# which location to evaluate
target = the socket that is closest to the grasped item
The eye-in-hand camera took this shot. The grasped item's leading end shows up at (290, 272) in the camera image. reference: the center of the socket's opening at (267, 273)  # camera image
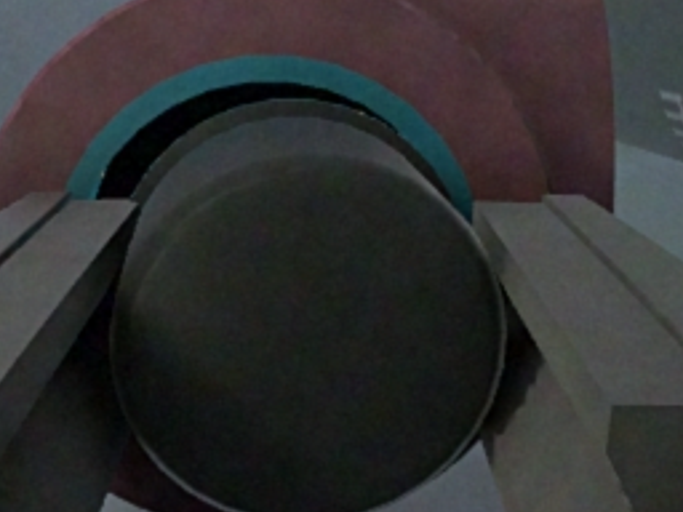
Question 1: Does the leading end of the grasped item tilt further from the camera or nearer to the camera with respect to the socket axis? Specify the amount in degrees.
0.0 degrees
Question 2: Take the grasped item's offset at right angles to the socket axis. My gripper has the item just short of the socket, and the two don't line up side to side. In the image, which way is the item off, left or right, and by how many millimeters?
Right, 2.5 mm
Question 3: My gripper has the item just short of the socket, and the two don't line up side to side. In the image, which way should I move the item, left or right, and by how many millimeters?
Left, 2.5 mm
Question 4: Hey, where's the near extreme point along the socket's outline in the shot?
(233, 83)
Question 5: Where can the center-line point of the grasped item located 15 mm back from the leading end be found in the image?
(302, 317)
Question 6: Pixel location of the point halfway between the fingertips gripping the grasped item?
(306, 295)
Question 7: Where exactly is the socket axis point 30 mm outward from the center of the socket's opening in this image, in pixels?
(282, 378)
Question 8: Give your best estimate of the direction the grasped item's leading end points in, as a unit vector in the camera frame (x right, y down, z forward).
[-0.09, -0.42, 0.90]
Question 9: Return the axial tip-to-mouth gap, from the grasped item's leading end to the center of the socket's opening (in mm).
0.9
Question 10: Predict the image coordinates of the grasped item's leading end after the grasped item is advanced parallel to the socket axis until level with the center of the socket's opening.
(290, 270)
